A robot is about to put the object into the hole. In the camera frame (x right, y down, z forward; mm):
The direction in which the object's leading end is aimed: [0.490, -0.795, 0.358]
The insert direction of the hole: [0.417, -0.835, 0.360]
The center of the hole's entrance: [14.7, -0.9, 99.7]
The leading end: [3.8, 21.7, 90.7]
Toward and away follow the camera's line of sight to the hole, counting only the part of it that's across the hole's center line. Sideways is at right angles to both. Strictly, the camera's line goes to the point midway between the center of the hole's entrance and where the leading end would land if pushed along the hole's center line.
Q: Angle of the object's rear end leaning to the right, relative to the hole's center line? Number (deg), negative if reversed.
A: -4.8
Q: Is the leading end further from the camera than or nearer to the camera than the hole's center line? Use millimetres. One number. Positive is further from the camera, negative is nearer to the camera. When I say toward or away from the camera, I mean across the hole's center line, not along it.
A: 0.7
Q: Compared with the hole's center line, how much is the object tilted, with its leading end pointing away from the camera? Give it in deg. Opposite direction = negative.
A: 0.6
